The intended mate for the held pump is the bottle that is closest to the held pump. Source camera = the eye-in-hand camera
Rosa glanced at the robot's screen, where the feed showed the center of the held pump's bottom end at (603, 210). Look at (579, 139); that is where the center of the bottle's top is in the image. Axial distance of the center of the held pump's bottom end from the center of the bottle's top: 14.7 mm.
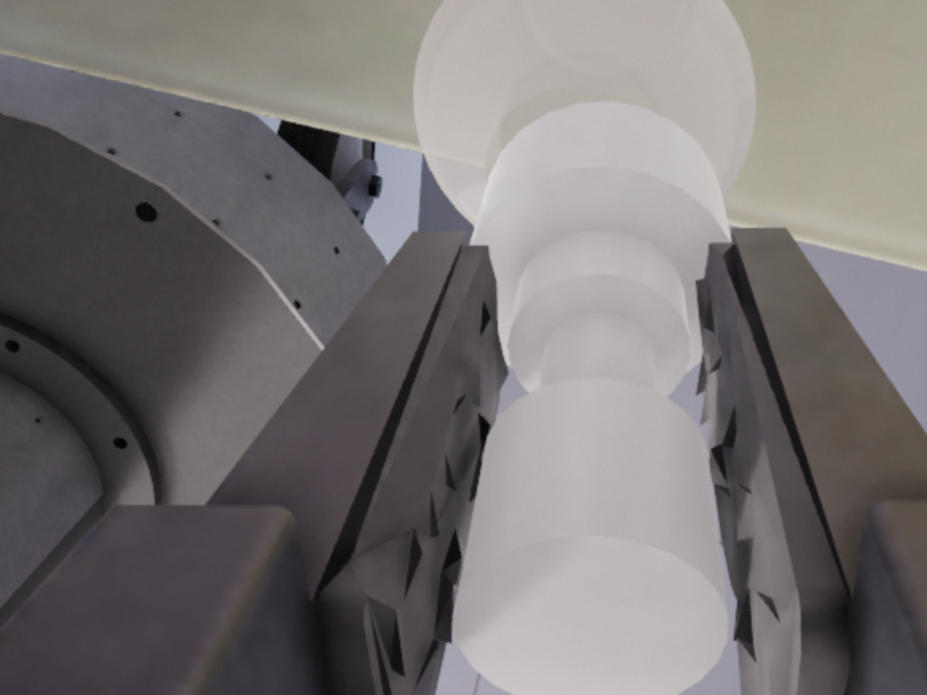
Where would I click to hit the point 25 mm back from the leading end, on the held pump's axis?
(596, 363)

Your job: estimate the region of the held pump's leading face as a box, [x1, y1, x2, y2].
[485, 100, 721, 305]

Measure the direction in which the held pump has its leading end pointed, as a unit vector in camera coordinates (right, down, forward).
[0.03, -0.54, 0.84]

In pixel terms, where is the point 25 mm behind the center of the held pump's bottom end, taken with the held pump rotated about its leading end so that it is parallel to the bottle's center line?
(597, 324)

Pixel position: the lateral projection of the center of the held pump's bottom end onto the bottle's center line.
(573, 179)

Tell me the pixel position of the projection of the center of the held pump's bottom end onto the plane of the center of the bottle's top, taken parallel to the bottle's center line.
(605, 166)

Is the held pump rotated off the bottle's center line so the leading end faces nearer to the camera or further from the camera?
nearer

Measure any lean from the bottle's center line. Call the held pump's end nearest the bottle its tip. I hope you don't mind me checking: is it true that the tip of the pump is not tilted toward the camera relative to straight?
No

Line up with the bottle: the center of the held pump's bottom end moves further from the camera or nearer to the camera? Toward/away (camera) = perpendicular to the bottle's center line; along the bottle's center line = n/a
nearer

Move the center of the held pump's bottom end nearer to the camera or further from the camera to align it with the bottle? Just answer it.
nearer

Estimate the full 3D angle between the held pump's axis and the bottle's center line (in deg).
9
